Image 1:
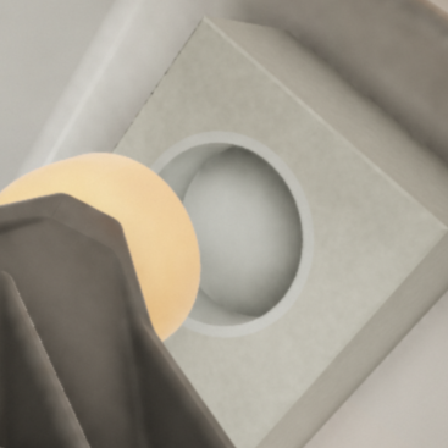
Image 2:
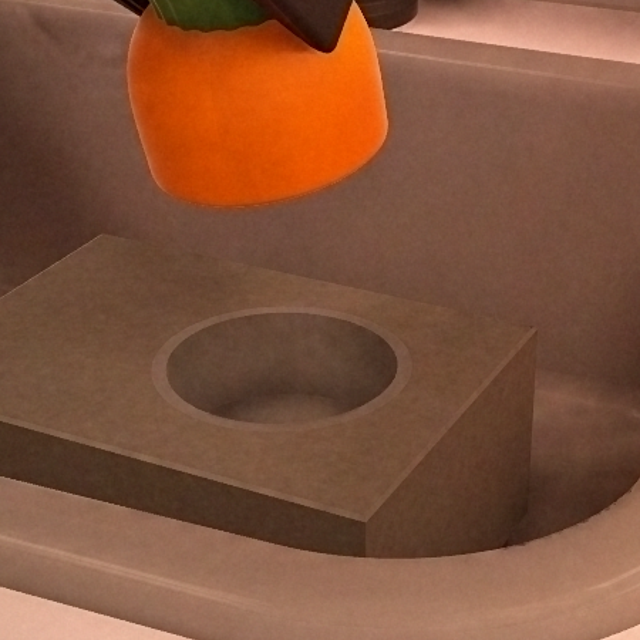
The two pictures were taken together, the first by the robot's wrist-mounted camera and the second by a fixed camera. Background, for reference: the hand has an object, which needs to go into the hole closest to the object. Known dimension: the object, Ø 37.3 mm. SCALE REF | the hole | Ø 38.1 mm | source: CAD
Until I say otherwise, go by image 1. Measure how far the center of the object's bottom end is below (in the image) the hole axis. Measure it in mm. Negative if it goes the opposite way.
0.7

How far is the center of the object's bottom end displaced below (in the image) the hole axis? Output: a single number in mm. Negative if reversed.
0.7

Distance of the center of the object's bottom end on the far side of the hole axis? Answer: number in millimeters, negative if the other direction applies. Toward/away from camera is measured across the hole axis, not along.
0.6

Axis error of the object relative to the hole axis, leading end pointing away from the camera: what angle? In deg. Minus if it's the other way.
4

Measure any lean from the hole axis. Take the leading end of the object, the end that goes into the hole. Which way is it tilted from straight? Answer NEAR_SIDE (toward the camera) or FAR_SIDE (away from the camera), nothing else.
FAR_SIDE

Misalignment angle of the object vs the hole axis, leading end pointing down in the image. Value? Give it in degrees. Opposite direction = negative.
-11

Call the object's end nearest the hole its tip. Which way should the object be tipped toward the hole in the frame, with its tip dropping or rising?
dropping
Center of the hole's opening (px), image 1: [216, 235]
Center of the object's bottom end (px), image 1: [108, 251]
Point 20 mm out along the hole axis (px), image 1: [164, 241]
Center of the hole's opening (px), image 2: [281, 364]
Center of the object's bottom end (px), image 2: [268, 145]
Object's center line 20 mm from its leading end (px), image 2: [241, 24]
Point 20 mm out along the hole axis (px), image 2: [277, 252]
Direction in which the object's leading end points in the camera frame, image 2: [0.16, 0.79, 0.59]
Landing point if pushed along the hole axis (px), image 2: [275, 363]
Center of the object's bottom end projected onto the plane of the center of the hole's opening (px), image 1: [214, 239]

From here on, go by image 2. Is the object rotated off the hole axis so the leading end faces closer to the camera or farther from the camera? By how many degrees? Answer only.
Farther, 7 degrees

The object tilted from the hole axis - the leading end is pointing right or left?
Right
